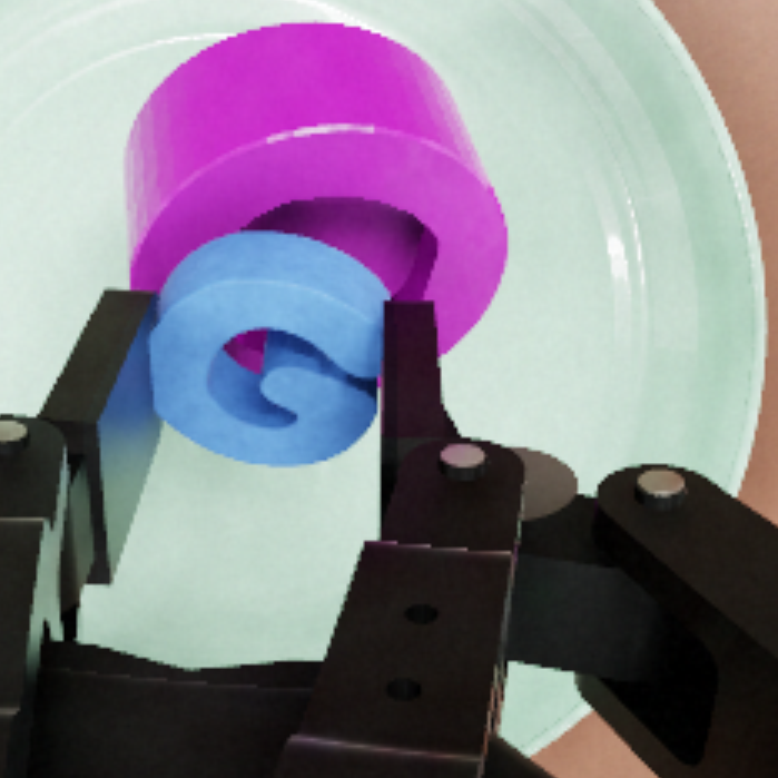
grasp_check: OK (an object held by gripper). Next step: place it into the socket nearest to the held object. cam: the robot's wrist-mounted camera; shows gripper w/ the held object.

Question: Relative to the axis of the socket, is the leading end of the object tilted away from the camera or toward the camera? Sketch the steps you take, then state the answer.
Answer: Leading end at (272, 322)
10 mm back along its center line: (267, 367)
If it were straight, that would be at (283, 375)
The difference has a component of 9.8 px toward the camera
At about 5.09 px/mm, that's 9.8 / 5.09 = 1.9 mm
Its rear end leans asin(1.9 / 10) = 11° that way, so its leading end points away from the camera
Answer: Away
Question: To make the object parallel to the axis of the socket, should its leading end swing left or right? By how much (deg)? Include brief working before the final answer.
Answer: Leading end at (272, 322)
10 mm back along its center line: (267, 367)
If it were straight, that would be at (283, 375)
The difference has a component of 13.9 px left
At about 7.76 px/mm, that's 13.9 / 7.76 = 1.8 mm
Its rear end leans asin(1.8 / 10) = 10° that way, so its leading end points right
Answer: Left, 10 degrees
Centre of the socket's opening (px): (323, 280)
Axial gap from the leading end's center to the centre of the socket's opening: 7.6 mm
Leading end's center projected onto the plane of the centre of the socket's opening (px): (265, 285)
